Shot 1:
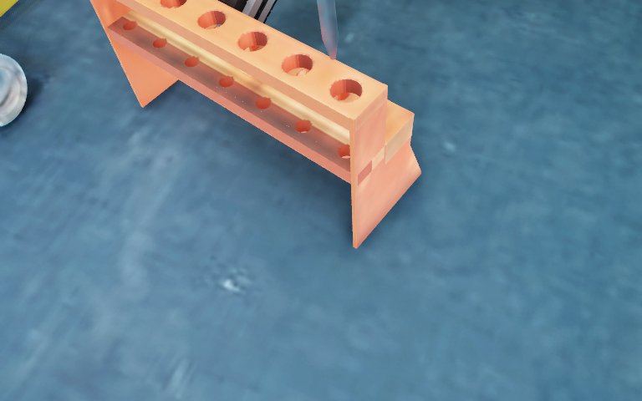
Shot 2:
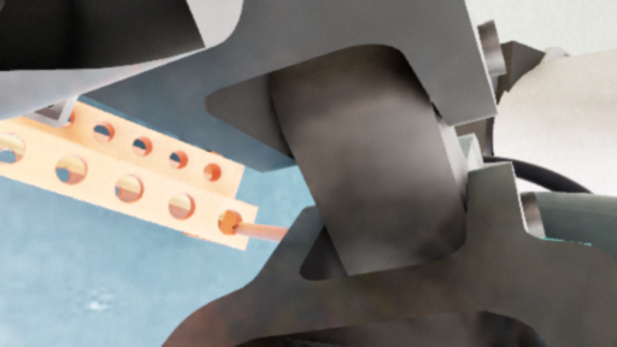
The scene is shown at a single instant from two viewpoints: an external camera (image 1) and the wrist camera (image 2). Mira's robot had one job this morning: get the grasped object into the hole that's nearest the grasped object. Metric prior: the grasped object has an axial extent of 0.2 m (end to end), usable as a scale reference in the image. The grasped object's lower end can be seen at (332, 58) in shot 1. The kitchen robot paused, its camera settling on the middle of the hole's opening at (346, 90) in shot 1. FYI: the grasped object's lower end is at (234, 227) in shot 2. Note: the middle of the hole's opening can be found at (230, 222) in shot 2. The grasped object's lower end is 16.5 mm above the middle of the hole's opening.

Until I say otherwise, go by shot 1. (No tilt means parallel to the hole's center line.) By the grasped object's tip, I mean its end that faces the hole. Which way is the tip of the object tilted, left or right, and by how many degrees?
Right, 3 degrees
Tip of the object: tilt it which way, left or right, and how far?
3° to the left
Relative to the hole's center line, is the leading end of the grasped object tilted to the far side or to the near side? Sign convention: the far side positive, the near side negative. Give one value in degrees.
-2
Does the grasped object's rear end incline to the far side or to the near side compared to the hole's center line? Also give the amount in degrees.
Far side, 2°
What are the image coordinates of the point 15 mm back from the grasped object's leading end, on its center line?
(328, 23)
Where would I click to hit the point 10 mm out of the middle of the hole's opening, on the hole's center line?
(345, 70)
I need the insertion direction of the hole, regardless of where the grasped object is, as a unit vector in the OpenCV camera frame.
[0.06, 0.56, 0.83]
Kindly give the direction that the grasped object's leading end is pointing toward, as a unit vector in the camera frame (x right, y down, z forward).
[0.12, 0.58, 0.80]
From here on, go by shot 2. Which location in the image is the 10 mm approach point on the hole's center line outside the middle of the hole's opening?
(238, 223)
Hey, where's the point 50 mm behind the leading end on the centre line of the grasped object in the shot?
(275, 234)
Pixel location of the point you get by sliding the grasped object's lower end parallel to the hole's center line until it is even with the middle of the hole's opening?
(222, 225)
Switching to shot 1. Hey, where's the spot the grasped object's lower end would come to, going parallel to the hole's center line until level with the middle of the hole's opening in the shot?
(334, 90)
